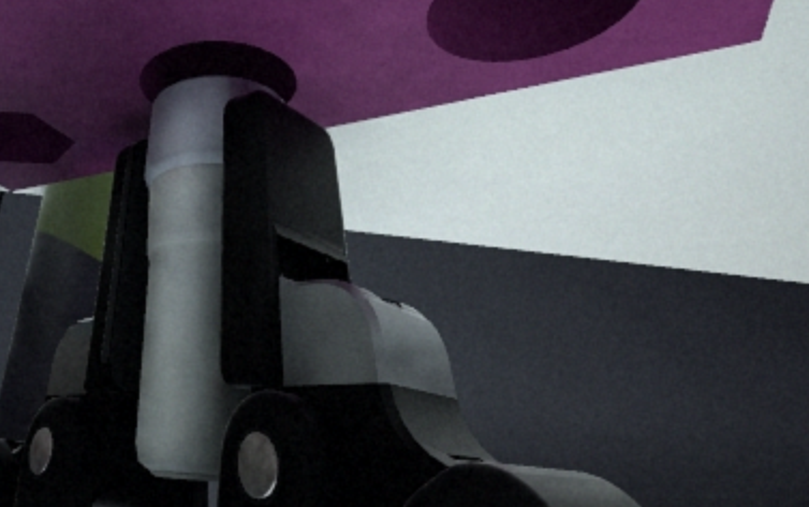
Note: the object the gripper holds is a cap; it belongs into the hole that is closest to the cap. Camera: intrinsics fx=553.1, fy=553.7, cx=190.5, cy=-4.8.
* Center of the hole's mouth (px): (217, 86)
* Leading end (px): (219, 111)
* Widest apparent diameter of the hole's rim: 157 px
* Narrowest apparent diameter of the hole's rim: 83 px
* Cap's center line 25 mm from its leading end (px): (215, 253)
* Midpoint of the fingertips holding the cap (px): (219, 138)
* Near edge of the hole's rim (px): (218, 40)
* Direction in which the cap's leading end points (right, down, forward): [0.06, -0.76, 0.65]

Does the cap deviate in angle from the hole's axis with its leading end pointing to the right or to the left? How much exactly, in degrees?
1° right

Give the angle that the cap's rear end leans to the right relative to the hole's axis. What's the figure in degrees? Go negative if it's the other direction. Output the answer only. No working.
-1

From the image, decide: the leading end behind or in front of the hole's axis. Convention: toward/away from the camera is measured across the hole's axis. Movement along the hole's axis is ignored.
Behind
